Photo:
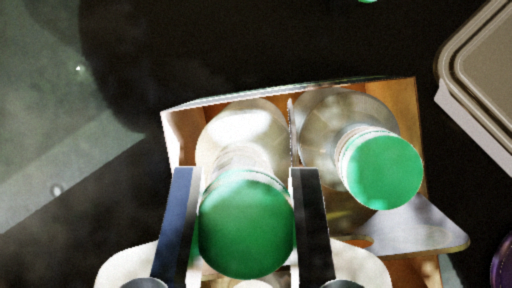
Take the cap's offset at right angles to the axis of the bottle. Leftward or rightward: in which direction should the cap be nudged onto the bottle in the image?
Leftward
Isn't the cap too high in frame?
Yes
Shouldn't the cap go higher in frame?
No
